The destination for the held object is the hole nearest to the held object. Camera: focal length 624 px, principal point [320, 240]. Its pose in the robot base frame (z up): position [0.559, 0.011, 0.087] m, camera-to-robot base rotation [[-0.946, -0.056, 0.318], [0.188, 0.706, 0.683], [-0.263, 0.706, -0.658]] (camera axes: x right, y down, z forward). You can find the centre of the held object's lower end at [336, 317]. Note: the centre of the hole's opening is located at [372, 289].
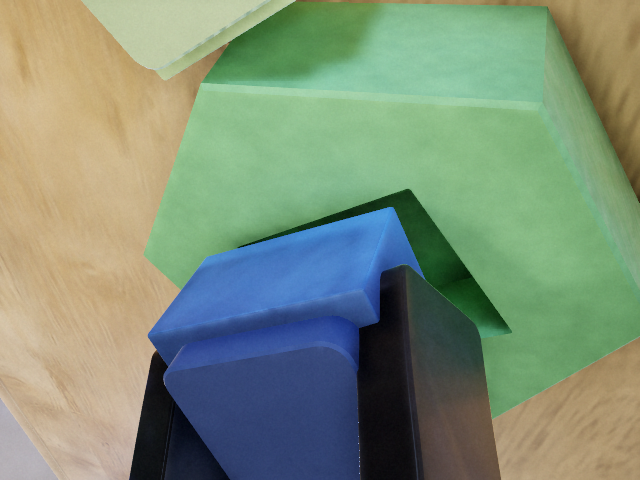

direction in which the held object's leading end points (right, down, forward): [0.27, -0.52, 0.81]
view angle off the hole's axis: 52°
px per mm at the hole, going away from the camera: 3.8
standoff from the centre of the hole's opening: 7.0 mm
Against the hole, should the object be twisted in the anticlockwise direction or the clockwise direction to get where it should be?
anticlockwise
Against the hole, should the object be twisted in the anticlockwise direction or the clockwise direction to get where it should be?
anticlockwise
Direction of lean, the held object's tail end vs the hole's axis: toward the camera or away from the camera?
toward
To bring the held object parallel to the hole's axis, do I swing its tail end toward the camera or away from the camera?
away
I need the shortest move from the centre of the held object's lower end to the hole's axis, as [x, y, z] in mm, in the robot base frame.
[-4.1, 1.1, 0.0]
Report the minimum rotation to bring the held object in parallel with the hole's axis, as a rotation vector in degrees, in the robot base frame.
[-13, 2, 0]
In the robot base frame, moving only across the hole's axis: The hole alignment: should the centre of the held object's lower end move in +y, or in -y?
+y
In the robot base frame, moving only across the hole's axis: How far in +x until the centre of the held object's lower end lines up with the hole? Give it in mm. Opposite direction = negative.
-4.1
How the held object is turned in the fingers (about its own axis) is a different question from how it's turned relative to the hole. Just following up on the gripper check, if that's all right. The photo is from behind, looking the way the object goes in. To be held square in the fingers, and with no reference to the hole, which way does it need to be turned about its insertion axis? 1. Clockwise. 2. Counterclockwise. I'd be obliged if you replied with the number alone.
2
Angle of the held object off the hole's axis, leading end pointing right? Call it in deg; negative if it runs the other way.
3
